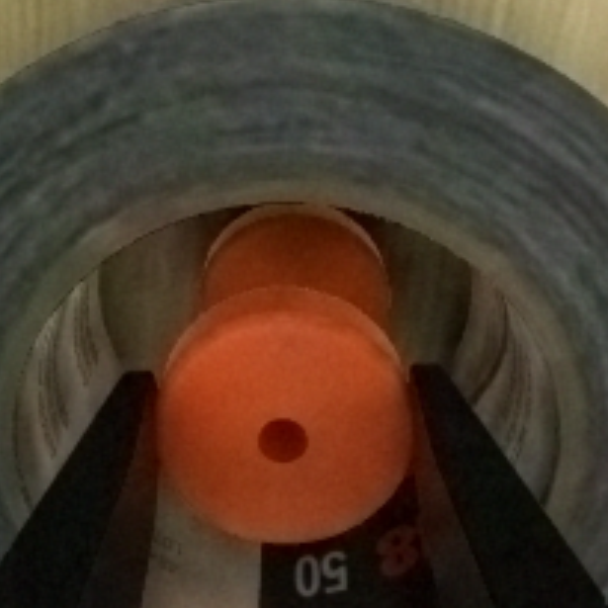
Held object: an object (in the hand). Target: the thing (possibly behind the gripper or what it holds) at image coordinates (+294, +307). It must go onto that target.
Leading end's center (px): x=283, y=395
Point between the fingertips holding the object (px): x=273, y=387
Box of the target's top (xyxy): [199, 218, 390, 390]
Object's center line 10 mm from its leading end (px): x=283, y=436
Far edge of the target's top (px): x=295, y=391
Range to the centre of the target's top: 13.6 cm
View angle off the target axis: 28.6 deg
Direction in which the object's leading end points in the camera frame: [0.03, -0.22, 0.98]
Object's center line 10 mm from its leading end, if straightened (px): x=283, y=439
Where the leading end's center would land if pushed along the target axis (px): x=283, y=306
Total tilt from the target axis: 3.1 deg
